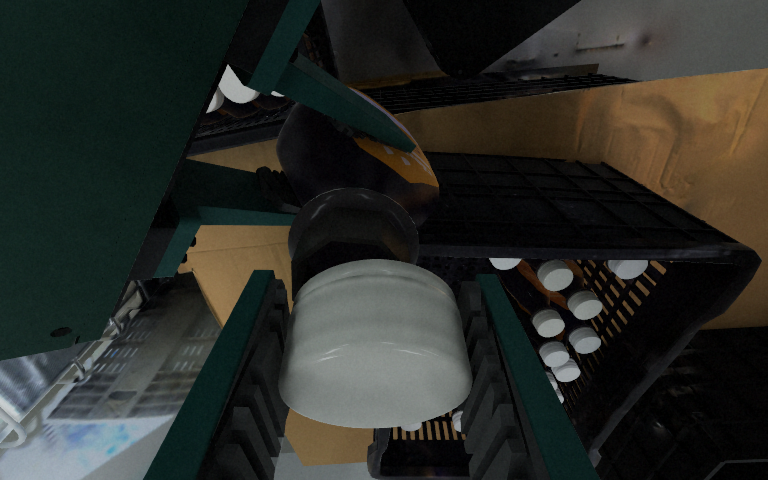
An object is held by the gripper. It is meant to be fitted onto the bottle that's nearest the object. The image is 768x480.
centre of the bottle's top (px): (351, 287)
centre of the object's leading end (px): (375, 313)
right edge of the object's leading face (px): (454, 315)
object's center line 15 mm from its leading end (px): (376, 377)
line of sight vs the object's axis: 55°
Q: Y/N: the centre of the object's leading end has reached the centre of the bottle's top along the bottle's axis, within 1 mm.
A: no
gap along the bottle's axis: 9 mm
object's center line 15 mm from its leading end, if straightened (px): (374, 369)
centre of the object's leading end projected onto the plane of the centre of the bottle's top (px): (375, 288)
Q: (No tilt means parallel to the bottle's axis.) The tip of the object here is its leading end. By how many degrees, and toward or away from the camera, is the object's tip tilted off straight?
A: 11 degrees, toward the camera.
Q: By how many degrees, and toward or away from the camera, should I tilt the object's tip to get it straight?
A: 11 degrees, away from the camera.
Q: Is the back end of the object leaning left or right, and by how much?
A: Right, 2°
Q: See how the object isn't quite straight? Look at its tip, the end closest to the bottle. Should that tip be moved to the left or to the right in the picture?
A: Right
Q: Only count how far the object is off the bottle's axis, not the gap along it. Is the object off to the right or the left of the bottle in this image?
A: The right
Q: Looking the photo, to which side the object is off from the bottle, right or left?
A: Right
